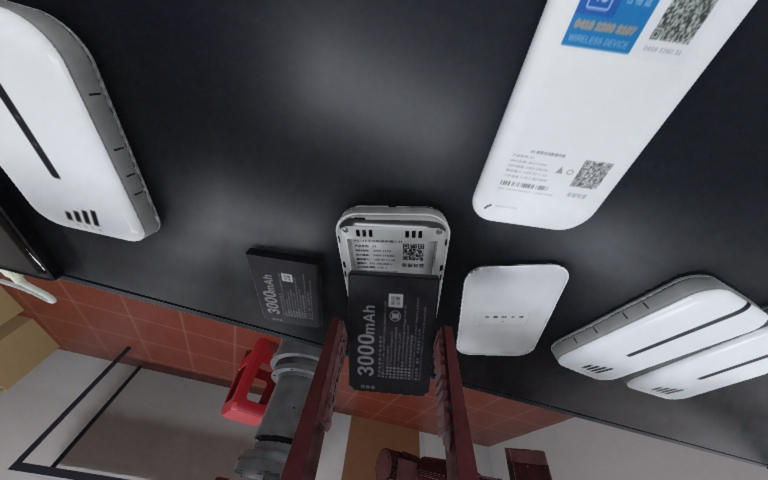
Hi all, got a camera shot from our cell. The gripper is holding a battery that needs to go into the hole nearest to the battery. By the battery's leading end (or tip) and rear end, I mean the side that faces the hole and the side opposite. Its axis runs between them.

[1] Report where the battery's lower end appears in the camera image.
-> [391, 332]
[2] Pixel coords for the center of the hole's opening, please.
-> [392, 287]
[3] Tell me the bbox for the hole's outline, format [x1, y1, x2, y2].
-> [346, 238, 438, 325]
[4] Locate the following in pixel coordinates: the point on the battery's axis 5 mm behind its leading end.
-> [390, 337]
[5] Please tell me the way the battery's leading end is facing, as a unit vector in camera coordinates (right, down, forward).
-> [0.07, -0.24, 0.97]
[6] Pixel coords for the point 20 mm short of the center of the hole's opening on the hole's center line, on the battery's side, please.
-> [390, 314]
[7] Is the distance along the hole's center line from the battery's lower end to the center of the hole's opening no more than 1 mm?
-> No
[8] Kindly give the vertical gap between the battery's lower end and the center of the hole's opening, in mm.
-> 24
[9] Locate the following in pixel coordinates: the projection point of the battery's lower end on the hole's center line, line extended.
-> [389, 320]
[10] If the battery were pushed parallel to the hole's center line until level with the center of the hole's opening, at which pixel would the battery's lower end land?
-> [393, 299]
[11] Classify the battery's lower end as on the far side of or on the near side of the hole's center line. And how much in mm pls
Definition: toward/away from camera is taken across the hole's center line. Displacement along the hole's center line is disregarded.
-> 11 mm to the far side
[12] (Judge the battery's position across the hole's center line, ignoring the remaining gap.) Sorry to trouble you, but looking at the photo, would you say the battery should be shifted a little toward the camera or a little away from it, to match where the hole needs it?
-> toward
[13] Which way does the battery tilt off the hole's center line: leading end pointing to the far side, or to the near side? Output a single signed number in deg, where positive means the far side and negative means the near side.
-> 23
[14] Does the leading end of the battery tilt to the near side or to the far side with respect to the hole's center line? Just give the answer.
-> Far side
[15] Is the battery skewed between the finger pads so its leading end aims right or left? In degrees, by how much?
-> 1° left
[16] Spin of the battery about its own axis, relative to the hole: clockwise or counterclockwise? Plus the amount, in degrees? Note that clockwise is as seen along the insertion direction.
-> 2° clockwise
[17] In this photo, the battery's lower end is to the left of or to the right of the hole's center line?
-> Right
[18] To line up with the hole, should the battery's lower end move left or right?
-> Left
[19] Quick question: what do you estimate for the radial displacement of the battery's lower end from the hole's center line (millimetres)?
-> 11
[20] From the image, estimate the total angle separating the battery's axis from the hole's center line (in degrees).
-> 23
